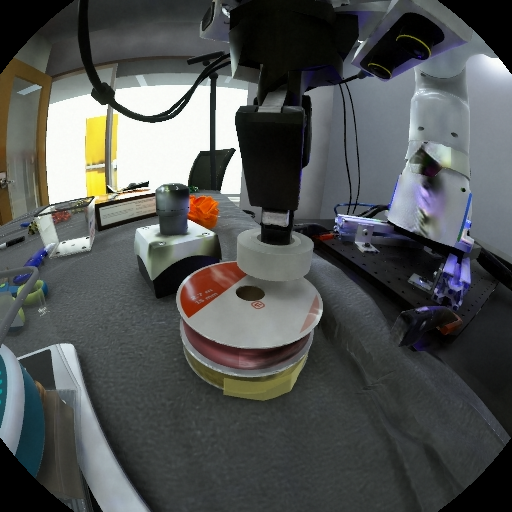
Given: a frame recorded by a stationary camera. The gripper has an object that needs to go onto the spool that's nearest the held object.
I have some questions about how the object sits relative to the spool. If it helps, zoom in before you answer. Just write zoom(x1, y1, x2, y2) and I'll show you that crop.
zoom(130, 130, 410, 410)
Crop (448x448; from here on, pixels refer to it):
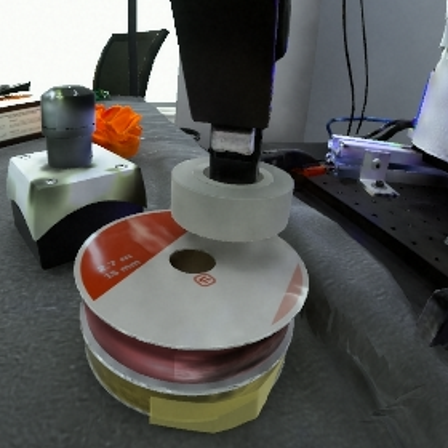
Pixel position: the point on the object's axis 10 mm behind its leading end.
(231, 192)
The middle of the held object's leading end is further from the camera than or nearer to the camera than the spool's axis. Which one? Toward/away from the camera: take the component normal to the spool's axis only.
further
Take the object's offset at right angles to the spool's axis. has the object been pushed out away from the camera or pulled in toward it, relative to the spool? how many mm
pushed out away from the camera, 22.7 mm
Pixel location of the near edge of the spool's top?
(176, 347)
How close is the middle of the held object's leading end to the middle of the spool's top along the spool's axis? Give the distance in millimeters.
12.7 mm
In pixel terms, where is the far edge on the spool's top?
(201, 209)
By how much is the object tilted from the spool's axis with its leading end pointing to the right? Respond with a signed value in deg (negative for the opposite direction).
2
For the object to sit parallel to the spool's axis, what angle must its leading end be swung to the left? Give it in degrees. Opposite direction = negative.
2
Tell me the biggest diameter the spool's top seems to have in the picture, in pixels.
236
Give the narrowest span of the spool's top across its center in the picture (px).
138
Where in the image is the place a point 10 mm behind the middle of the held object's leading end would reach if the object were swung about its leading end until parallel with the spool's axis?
(232, 192)
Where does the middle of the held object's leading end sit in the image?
(229, 212)
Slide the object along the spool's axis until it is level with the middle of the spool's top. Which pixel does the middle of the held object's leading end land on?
(226, 236)
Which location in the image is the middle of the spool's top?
(192, 259)
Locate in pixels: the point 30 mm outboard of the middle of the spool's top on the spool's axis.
(197, 194)
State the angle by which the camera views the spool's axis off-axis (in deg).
56
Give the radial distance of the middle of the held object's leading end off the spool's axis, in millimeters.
26.8
